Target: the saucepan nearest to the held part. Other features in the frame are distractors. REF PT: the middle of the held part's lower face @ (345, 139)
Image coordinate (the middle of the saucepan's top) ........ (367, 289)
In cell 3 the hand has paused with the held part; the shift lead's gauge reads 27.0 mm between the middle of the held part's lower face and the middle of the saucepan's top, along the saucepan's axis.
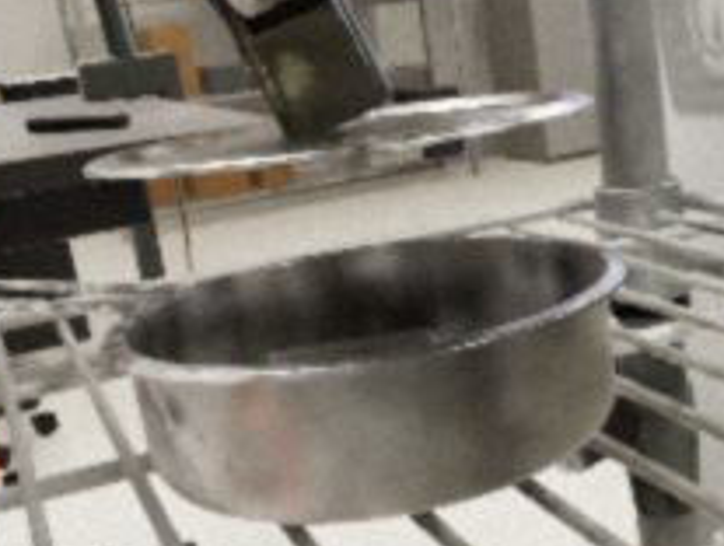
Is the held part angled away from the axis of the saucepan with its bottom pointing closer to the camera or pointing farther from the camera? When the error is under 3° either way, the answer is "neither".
neither

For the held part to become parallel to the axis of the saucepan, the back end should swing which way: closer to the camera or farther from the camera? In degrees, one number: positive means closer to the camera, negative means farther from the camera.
1

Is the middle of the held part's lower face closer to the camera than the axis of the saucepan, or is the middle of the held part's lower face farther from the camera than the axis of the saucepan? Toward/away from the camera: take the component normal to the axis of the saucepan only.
Farther
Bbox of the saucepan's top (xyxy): [103, 231, 627, 373]
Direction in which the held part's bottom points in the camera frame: [0.13, 0.96, 0.26]
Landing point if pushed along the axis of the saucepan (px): (365, 270)
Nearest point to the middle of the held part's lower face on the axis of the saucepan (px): (345, 149)
